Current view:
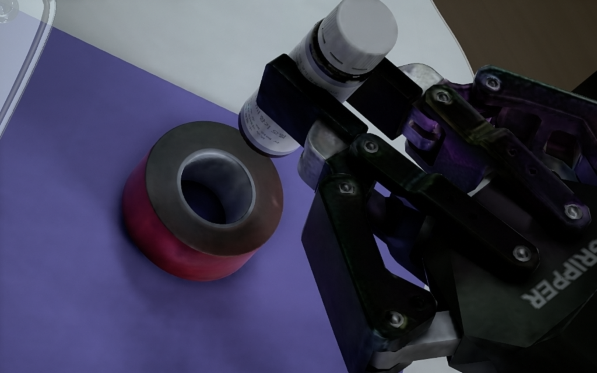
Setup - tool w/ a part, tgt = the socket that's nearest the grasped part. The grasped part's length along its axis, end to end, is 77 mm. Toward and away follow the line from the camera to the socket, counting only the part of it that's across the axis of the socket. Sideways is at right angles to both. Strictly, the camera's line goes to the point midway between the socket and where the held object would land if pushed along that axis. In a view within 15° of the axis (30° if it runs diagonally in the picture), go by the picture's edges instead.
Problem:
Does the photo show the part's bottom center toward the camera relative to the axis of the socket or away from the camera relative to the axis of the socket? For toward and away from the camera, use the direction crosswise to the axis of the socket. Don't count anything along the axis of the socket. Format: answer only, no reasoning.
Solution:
Away
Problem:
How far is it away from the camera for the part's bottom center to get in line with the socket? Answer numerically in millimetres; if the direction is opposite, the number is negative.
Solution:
-10.1
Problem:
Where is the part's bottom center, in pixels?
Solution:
(268, 128)
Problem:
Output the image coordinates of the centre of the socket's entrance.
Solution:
(217, 187)
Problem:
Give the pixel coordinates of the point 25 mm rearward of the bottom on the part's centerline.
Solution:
(298, 96)
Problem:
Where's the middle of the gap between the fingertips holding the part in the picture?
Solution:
(297, 61)
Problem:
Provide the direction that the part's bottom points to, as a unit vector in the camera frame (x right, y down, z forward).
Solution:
[-0.41, 0.39, 0.83]
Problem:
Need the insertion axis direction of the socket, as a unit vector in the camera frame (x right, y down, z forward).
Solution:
[-0.41, 0.39, 0.83]
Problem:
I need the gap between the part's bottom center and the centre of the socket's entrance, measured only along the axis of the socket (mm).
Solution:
33.1
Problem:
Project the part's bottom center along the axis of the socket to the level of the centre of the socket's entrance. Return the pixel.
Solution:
(231, 167)
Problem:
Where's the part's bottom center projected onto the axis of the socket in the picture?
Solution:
(254, 148)
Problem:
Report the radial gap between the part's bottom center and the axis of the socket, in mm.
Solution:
10.2
